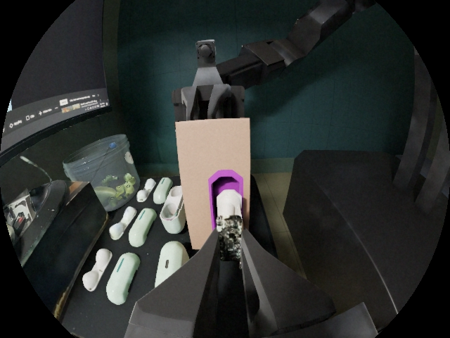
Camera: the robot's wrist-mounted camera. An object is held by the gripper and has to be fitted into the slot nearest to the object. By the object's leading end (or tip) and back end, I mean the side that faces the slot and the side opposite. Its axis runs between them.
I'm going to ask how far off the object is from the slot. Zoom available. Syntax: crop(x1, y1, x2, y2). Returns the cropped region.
crop(180, 150, 320, 290)
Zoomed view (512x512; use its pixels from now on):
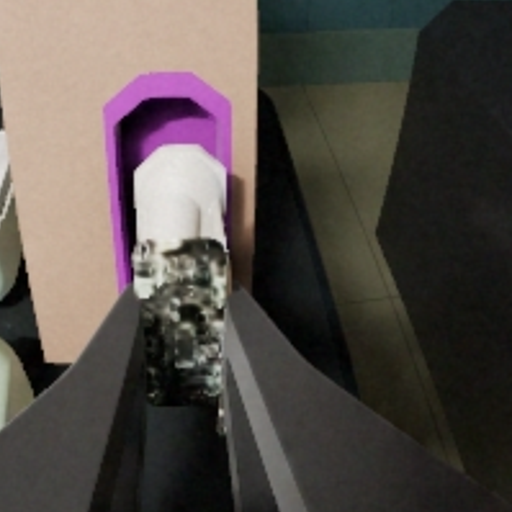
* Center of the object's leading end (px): [181, 260]
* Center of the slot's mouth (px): [171, 227]
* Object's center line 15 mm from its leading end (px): [183, 309]
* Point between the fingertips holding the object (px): [183, 304]
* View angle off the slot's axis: 31 deg
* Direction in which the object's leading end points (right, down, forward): [0.00, -0.34, 0.94]
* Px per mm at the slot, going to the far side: 3.8
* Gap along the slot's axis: 8.5 mm
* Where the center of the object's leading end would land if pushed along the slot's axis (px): [180, 239]
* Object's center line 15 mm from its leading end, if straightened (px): [184, 304]
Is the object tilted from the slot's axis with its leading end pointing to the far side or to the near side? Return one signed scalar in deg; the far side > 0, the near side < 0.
-5
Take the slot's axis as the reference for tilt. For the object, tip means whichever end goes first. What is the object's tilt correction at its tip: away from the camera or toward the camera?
The tip needs 5° away from the camera.
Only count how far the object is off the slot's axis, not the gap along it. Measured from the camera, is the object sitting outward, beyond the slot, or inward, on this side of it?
Outward
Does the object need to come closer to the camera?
Yes.
